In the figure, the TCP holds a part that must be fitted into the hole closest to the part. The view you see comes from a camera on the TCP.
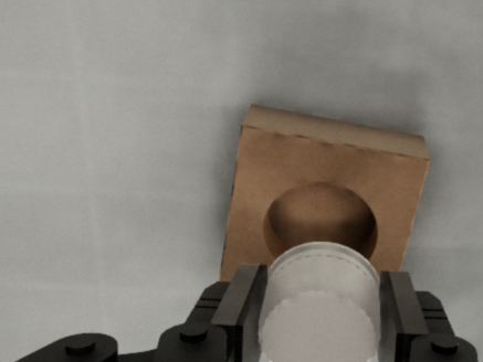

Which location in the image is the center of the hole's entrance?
x=320, y=232
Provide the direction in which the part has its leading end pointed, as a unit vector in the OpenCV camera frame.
[0.01, -0.30, 0.96]
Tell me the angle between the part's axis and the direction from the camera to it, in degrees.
33°
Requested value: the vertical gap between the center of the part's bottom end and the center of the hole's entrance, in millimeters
23.9 mm
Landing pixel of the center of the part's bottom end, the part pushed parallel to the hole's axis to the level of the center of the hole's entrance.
x=326, y=245
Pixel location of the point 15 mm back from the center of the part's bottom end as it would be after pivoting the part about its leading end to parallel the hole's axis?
x=320, y=333
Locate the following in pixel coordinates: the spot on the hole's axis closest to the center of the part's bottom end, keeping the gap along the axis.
x=316, y=280
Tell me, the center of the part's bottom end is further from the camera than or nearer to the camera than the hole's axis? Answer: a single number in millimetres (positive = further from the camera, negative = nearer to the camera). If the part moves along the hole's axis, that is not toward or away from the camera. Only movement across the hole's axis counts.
4.1
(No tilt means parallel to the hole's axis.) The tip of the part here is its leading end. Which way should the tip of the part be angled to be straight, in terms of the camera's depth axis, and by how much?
Toward the camera, 3°
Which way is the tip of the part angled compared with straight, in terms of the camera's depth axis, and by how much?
Away from the camera, 3°
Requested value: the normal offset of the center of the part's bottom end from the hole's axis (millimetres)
4.6 mm
